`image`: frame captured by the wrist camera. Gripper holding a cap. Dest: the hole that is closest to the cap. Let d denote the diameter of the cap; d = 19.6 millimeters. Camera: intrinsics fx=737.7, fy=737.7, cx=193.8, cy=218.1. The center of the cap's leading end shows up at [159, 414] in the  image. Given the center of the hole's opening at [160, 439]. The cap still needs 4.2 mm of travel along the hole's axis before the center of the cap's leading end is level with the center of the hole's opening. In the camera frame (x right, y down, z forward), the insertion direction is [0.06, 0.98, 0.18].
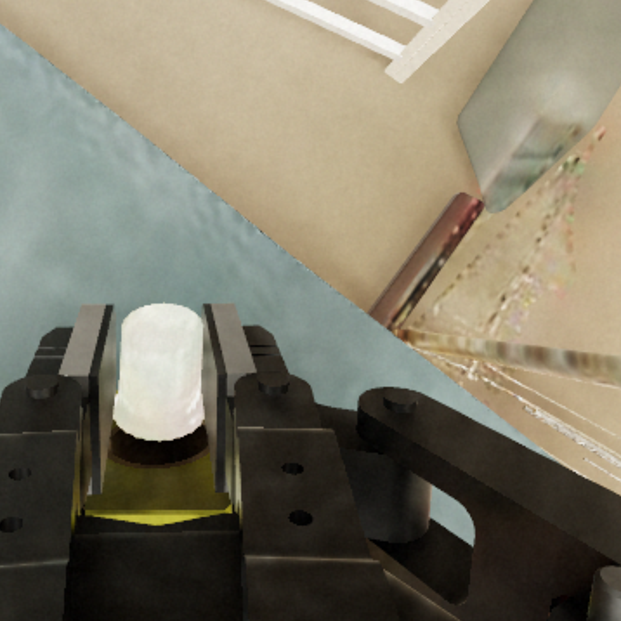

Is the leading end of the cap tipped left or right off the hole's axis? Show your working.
Leading end at [159, 414]
20 mm back along its center line: [159, 331]
If it were straight, that would be at [152, 324]
The difference has a component of 6.1 px right
At about 4.87 px/mm, that's 6.1 / 4.87 = 1.3 mm
Its tail end leans asin(1.3 / 20) = 4° that way, so its leading end points left
Answer: Left

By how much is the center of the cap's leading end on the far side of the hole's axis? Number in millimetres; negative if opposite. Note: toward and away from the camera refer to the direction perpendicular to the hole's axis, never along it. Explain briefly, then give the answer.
Leading end at [159, 414], hole at [160, 439]
Gap along the axis ≈ 4.2 mm
Pushed straight in, it lands at [160, 432]
Its miss has a component of 6.8 px away from the camera
Scale that way ≈ 2.18 px/mm
Offset = 6.8 / 2.18 = 3.1 mm
Answer: +3.1

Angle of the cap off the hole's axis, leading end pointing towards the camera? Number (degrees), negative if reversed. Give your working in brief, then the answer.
Leading end at [159, 414]
20 mm back along its center line: [159, 331]
If it were straight, that would be at [152, 324]
The difference has a component of 5.8 px towards the camera
At about 1.55 px/mm, that's 5.8 / 1.55 = 3.7 mm
Its tail end leans asin(3.7 / 20) = 11° that way, so its leading end points away from the camera
Answer: -11
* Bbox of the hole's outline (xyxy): [108, 417, 211, 464]
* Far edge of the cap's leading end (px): [157, 387]
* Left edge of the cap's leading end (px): [111, 416]
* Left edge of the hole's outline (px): [108, 444]
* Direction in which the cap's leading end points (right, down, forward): [-0.02, 0.94, 0.35]
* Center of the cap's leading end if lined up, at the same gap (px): [158, 420]
